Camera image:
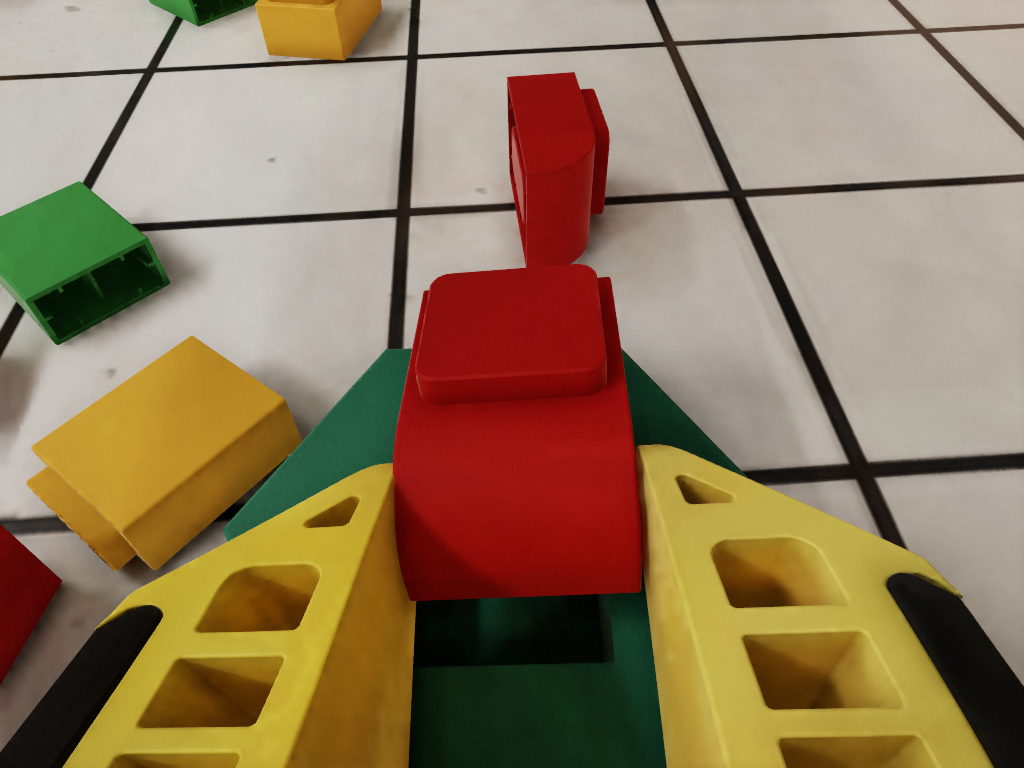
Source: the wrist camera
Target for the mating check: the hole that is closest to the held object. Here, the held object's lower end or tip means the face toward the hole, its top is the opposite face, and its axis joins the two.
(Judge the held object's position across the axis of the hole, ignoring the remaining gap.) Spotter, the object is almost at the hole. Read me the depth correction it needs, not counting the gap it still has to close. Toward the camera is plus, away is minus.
+3.0 mm
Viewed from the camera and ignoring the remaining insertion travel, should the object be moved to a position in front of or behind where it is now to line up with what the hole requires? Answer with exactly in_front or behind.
in_front
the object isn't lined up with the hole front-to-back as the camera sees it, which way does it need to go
forward, toward the camera
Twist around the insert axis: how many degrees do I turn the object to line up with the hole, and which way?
2°, counterclockwise
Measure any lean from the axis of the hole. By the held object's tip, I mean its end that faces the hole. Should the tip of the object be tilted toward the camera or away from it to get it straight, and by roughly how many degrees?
Away from the camera, 8°
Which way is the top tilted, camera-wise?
Away from the camera.
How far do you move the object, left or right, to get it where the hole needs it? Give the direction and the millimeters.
4.1 mm left
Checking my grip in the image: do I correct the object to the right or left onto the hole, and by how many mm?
Left, 4.1 mm
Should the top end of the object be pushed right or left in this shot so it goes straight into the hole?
Right.
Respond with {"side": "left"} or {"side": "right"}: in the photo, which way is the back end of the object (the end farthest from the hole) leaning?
{"side": "left"}
